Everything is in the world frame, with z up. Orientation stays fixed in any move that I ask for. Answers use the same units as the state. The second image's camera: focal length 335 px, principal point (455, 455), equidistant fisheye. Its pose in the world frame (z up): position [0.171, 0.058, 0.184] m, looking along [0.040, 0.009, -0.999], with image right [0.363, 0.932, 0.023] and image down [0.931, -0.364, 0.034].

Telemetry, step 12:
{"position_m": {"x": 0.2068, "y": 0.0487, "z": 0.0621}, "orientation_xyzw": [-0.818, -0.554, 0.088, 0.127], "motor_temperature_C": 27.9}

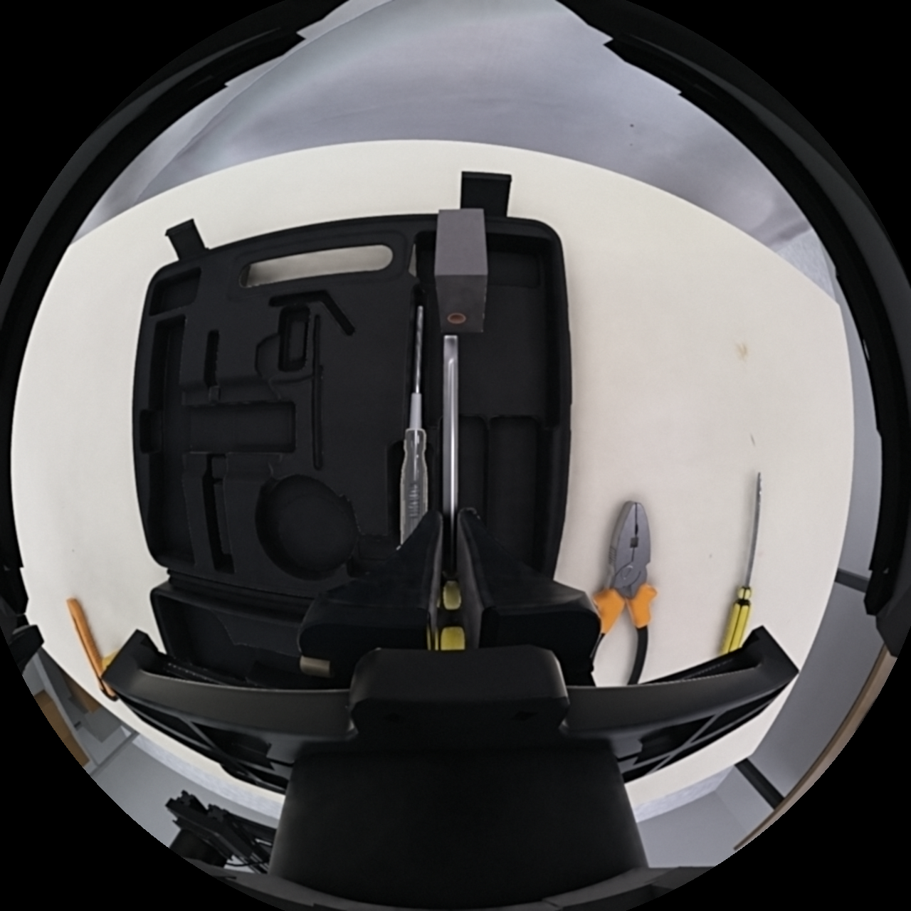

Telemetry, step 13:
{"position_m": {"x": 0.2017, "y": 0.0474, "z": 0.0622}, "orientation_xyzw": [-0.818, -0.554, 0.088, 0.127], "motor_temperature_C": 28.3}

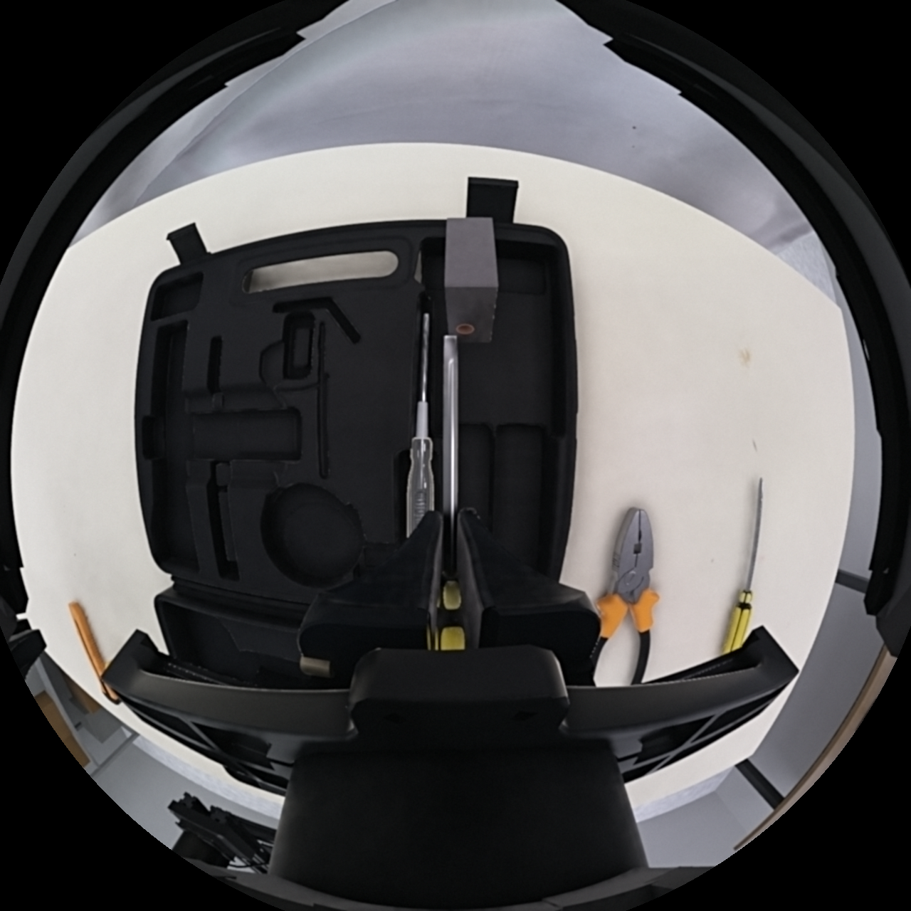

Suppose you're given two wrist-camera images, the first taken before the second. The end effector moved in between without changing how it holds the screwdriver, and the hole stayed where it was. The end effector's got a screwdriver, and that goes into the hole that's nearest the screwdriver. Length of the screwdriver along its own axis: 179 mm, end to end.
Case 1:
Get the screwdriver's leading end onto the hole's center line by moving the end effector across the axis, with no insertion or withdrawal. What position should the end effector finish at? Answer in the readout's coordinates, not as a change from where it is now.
{"x": 0.2026, "y": 0.0527, "z": 0.0668}
